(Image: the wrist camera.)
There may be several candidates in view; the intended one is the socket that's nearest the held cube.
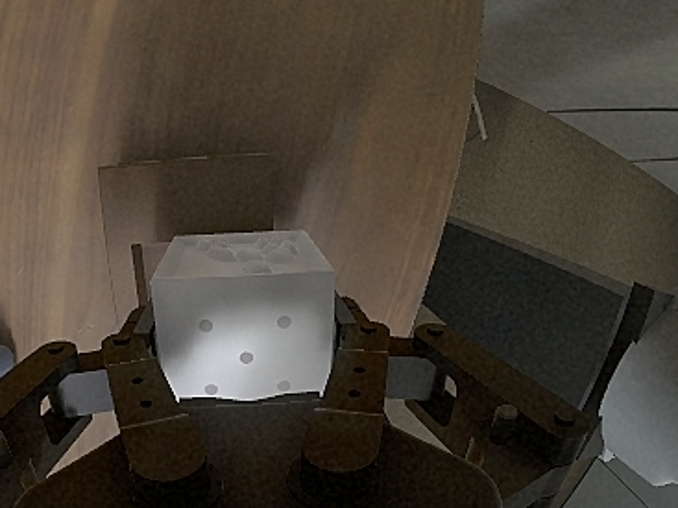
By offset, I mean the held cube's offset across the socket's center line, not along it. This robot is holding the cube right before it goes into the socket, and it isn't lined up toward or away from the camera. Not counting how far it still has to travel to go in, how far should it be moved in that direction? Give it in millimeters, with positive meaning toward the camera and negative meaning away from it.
-10.7 mm
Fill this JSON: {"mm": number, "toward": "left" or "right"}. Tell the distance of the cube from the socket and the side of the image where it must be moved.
{"mm": 21.3, "toward": "left"}
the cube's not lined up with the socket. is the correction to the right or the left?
to the left
